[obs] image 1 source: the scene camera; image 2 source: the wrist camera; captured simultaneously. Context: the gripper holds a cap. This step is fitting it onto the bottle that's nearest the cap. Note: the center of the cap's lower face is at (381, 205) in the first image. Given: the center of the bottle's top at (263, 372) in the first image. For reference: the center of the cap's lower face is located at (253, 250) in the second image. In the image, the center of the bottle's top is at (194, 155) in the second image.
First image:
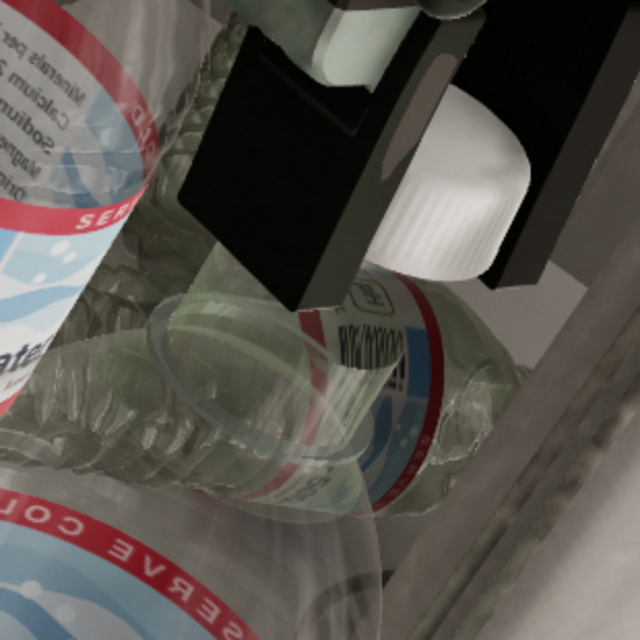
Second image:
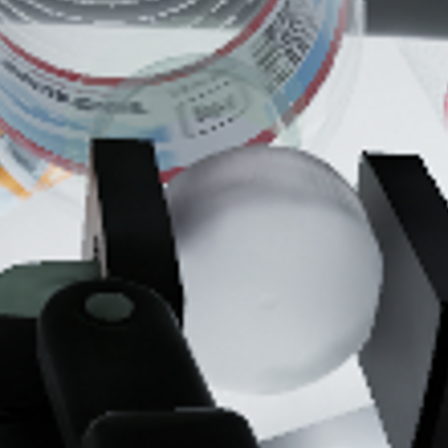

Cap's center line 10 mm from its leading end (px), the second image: (266, 296)
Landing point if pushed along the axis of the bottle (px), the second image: (223, 149)
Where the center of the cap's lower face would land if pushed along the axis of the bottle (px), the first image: (281, 365)
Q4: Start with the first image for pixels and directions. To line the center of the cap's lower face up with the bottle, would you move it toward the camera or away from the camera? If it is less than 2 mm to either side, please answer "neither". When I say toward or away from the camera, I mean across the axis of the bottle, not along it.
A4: Toward
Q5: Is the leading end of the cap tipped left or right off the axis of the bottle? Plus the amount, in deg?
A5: 5 deg right
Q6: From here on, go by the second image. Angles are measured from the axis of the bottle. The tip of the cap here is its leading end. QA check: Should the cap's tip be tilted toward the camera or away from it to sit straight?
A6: The tip should be tilted 5° toward the camera.
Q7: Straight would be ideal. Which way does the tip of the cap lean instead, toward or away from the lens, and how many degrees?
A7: Away from the lens, 5°
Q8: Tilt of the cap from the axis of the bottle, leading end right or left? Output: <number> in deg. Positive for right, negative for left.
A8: 0
